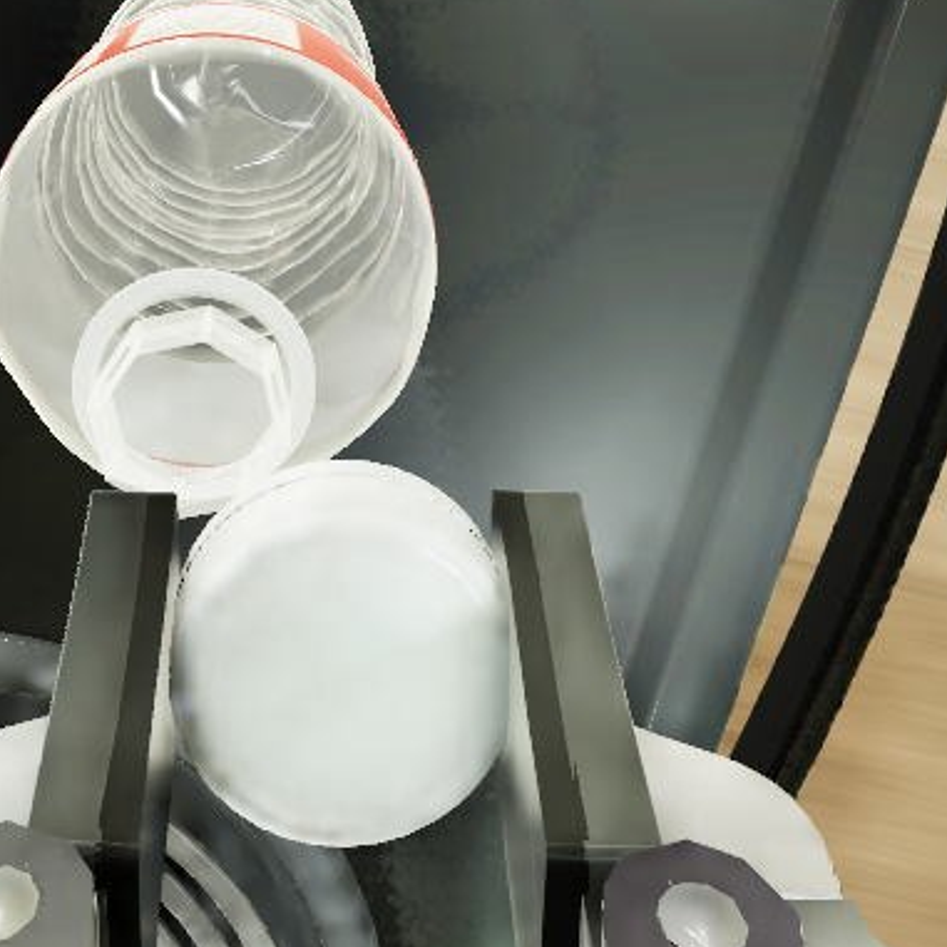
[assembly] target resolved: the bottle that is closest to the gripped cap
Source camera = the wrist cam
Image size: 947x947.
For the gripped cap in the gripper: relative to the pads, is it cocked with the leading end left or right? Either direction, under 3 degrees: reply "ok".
ok
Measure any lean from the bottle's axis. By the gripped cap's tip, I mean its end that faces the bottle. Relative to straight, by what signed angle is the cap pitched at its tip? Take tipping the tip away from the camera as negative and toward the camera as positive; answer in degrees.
-8°
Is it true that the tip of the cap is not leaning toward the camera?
Yes
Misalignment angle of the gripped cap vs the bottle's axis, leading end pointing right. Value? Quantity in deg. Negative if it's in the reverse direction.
1
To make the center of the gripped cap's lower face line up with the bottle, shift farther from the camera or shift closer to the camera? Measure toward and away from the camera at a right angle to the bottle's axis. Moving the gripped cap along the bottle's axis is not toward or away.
farther
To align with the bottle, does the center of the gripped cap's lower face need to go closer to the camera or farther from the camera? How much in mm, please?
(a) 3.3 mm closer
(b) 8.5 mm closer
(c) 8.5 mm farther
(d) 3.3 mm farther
d
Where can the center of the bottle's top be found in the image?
[189, 426]
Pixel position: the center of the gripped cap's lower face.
[339, 619]
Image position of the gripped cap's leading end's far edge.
[327, 781]
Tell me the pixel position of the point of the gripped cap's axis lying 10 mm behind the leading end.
[340, 673]
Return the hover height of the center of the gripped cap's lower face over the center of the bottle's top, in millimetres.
41.8
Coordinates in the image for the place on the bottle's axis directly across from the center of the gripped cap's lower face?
[153, 641]
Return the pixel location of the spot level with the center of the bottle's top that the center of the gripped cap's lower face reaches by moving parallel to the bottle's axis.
[331, 408]
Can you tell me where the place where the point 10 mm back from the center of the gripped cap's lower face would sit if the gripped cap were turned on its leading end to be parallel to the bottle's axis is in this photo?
[342, 691]
